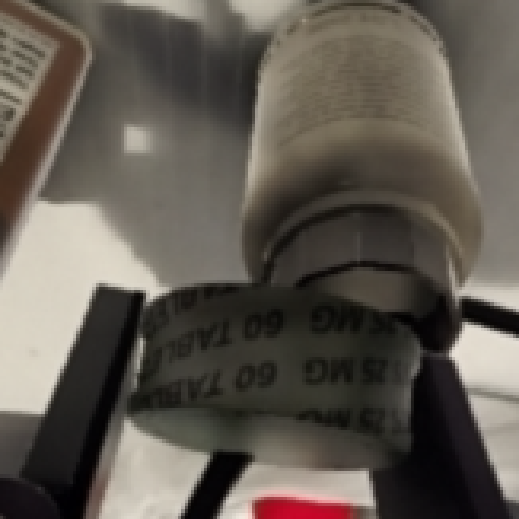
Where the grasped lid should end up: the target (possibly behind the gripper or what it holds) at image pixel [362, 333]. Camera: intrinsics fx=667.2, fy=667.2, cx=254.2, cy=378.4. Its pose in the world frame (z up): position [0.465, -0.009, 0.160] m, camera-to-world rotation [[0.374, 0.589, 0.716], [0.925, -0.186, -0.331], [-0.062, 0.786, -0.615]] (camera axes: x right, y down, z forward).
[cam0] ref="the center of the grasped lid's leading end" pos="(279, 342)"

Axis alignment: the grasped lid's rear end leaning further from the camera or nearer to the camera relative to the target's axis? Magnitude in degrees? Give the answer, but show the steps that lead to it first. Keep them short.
If it were straight, the grasped lid would be seen about 49° from end-on
It's seen about 71° from end-on
Its rear end leans 71 - 49 = 22° further from the camera, so its leading end points nearer to the camera
Final answer: 22° further
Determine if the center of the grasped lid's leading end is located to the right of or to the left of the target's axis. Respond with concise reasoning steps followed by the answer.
Leading end at (279, 342), target at (362, 333)
Gap along the axis ≈ 15.6 mm
Pushed straight on, it lands at (283, 267)
Its miss has a component of 78.7 px to the left
Scale that way ≈ 6.06 px/mm
Offset = 78.7 / 6.06 = 13.0 mm
Final answer: Left
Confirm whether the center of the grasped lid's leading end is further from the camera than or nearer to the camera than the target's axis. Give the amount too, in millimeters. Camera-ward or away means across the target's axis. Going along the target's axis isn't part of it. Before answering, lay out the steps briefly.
Leading end at (279, 342), target at (362, 333)
Gap along the axis ≈ 15.6 mm
Pushed straight on, it lands at (283, 267)
Its miss has a component of 67.2 px nearer to the camera
Scale that way ≈ 4.26 px/mm
Offset = 67.2 / 4.26 = 15.8 mm
Final answer: 15.8 mm nearer
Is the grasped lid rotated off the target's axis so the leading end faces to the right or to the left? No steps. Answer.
Right
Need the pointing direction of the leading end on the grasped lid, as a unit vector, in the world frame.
[-0.31, 0.22, -0.92]
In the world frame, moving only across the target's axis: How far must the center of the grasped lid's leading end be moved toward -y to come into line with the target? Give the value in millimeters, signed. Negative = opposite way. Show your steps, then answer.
Move to the right ≈ 13.0 mm, along [0.29, 0.96, 0.00]
Move further from the camera ≈ 15.8 mm, along [0.96, -0.29, 0.00]
y: 13.0 × 0.96 + 15.8 × -0.29 = 7.9 mm
Final answer: -7.9
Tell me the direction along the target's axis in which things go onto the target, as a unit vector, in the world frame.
[0.00, 0.00, -1.00]
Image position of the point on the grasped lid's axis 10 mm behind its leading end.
(270, 409)
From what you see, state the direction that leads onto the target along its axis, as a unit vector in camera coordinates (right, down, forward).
[0.06, -0.79, 0.61]
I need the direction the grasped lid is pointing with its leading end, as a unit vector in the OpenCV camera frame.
[0.14, -0.95, 0.27]
